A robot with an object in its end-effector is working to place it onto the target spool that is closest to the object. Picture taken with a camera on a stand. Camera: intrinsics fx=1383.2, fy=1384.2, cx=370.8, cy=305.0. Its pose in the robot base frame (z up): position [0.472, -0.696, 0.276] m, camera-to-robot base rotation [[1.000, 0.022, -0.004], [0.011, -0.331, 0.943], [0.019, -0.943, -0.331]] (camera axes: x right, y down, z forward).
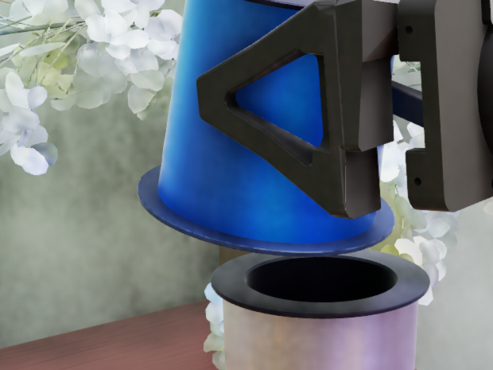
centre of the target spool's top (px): [320, 277]
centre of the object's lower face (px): [267, 204]
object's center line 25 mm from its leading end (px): [275, 141]
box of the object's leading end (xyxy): [136, 159, 393, 257]
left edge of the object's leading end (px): [137, 188]
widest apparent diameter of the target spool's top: 219 px
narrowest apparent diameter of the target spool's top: 69 px
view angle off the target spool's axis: 71.8 deg
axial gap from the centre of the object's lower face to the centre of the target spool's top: 34.7 mm
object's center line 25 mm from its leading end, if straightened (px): [266, 139]
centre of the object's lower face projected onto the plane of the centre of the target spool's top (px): [267, 292]

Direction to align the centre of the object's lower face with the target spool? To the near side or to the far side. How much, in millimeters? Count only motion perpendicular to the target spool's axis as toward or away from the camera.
18.6 mm to the far side

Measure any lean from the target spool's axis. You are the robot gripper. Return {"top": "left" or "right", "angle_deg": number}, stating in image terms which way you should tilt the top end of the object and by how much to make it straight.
{"top": "left", "angle_deg": 7.5}

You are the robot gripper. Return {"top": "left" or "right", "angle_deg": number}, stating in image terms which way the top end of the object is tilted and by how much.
{"top": "right", "angle_deg": 7.5}

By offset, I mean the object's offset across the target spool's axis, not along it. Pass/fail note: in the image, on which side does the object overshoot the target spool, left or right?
Left

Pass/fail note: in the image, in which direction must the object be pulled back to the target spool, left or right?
Right

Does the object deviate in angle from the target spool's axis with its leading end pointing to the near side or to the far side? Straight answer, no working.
far side

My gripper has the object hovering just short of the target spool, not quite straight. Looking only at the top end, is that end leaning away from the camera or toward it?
Toward the camera.

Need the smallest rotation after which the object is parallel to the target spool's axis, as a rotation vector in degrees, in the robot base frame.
[-5, -8, 0]

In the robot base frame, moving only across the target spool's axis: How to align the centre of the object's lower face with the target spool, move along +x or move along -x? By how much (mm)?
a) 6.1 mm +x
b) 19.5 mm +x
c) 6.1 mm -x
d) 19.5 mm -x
b

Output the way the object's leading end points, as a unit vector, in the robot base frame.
[-0.14, 0.09, -0.99]

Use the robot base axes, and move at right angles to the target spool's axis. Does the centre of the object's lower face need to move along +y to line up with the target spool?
yes
